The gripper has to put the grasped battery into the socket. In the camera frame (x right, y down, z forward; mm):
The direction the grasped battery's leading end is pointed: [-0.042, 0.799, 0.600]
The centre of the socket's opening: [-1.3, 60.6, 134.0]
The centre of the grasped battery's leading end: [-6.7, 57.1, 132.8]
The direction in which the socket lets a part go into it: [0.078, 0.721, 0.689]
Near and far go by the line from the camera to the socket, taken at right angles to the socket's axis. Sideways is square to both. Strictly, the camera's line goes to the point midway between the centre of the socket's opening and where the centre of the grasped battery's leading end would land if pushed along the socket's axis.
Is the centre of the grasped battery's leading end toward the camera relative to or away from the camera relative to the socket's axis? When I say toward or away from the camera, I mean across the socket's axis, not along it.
Away
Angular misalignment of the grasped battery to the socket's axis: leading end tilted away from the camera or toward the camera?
Toward
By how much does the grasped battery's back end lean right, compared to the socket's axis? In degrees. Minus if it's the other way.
+8
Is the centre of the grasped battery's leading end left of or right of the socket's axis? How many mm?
4.6 mm left
